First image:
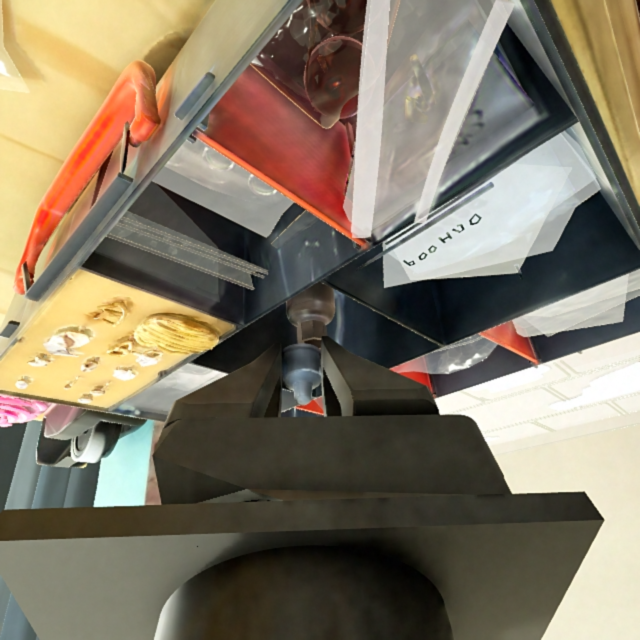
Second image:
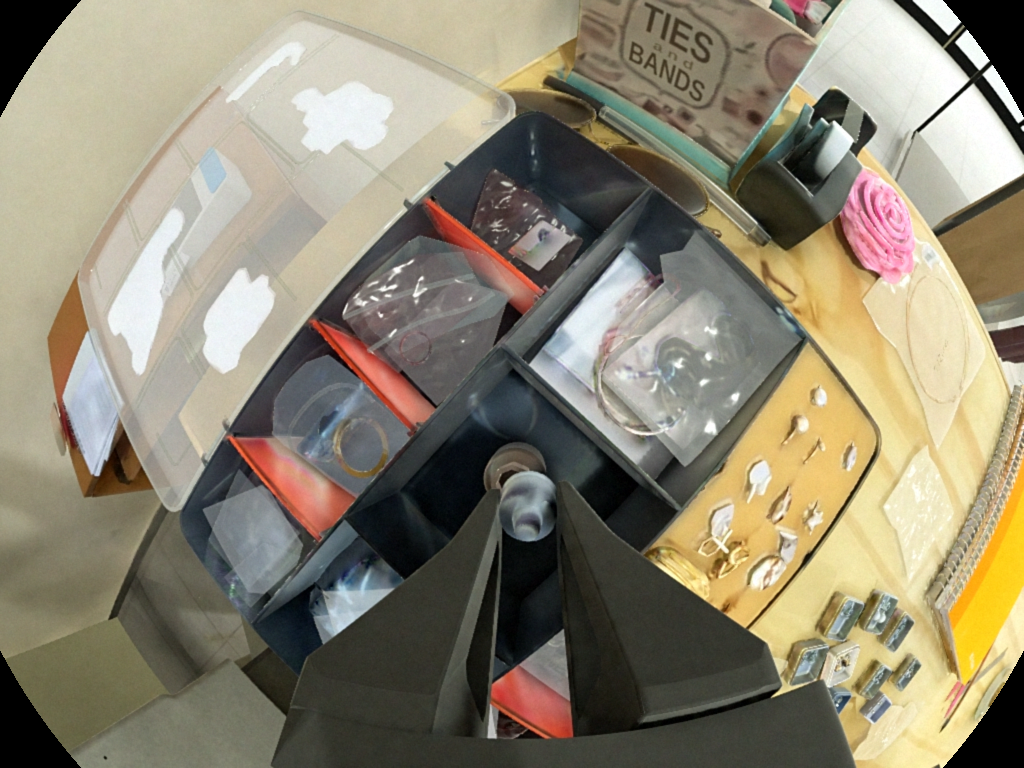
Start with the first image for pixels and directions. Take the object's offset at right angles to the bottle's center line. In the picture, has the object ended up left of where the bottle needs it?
Yes

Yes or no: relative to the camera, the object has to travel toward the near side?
No

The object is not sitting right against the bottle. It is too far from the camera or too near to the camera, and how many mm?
Too near to the camera, by 2.9 mm.

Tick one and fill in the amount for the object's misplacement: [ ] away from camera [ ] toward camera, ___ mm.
Toward camera, 2.9 mm

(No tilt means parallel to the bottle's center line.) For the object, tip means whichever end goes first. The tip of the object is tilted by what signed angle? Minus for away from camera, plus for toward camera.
-10°

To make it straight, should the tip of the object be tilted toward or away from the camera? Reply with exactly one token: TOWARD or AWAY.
TOWARD
